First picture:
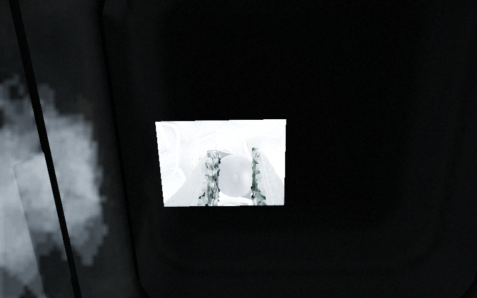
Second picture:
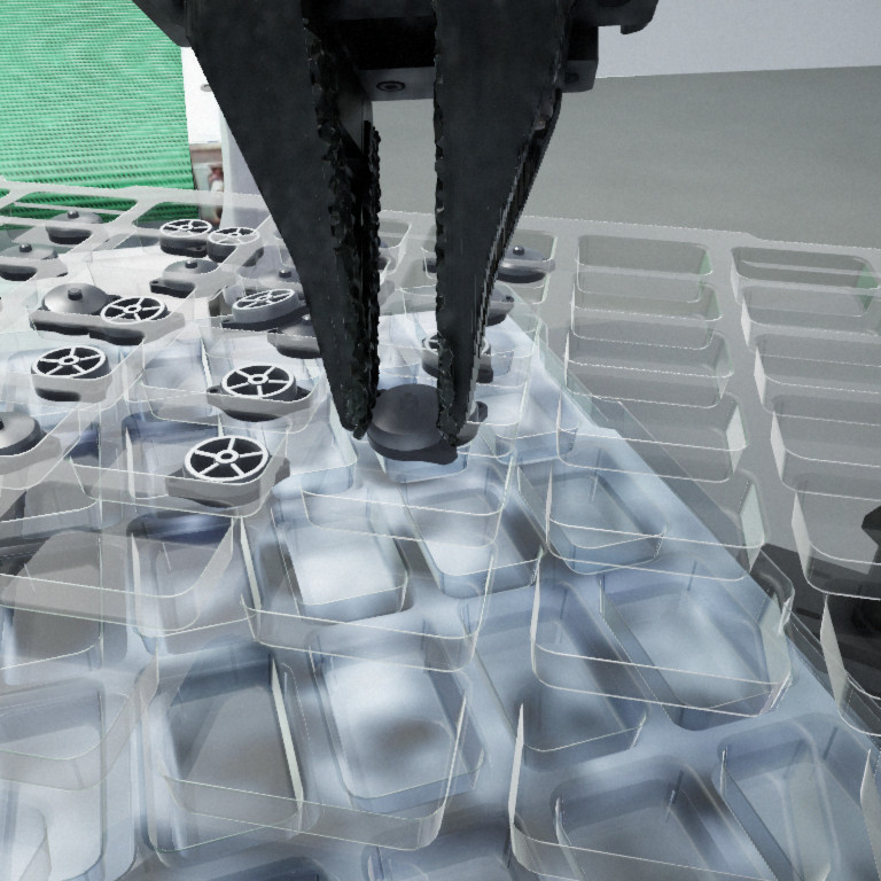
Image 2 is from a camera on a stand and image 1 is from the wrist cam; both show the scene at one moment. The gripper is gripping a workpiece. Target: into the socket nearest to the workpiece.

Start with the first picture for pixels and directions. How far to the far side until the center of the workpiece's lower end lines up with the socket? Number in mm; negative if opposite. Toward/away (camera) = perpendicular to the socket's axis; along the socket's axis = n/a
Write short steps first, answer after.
The first picture: leading end at [235, 174], socket at [237, 161]
The second picture: leading end at [412, 430], socket at [408, 465]
Let g be the gap along the axis, d the offset away from the first picture's camera, and s the offset to the right in the first picture
s ≈ 1.0 mm
In the first picture it looks 5.8 mm out along the axis: 0.29 g + 0.96 d - 0.01 s = 5.8
In the second picture it looks 7.2 mm out along the axis: 0.82 g + 0.52 d + 0.23 s = 7.2
Solving: g = 5.8 mm, d = 4.3 mm
Answer: -4.3

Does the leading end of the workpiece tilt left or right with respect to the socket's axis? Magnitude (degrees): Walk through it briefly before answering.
Leading end at [235, 174]
10 mm back along its center line: [235, 178]
If it were straight, that would be at [233, 182]
The difference has a component of 1.0 px right
At about 2.43 px/mm, that's 1.0 / 2.43 = 0.4 mm
Its tail end leans asin(0.4 / 10) = 2° that way, so its leading end points left
Answer: left, 2°

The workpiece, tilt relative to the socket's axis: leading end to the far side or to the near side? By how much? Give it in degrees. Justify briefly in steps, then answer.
Leading end at [235, 174]
10 mm back along its center line: [235, 178]
If it were straight, that would be at [233, 182]
The difference has a component of 3.8 px to the near side
At about 2.29 px/mm, that's 3.8 / 2.29 = 1.7 mm
Its tail end leans asin(1.7 / 10) = 10° that way, so its leading end points to the far side
Answer: far side, 10°
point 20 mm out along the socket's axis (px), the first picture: [232, 175]
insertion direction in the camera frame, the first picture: [0.09, -0.23, 0.97]
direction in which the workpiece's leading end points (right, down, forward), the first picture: [0.00, -0.09, 1.00]
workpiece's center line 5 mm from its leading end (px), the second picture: [410, 411]
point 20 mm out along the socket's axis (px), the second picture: [408, 380]
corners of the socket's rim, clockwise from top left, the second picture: [328, 421], [516, 441], [502, 515], [291, 490]
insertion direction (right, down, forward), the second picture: [-0.02, 0.84, 0.54]
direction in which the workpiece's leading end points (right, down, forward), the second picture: [0.08, 0.75, 0.65]
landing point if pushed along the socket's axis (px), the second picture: [412, 453]
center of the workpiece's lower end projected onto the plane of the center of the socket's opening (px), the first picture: [236, 170]

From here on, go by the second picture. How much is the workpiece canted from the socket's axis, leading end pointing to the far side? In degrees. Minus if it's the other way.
8

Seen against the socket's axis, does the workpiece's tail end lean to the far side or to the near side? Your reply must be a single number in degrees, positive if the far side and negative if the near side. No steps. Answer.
-8
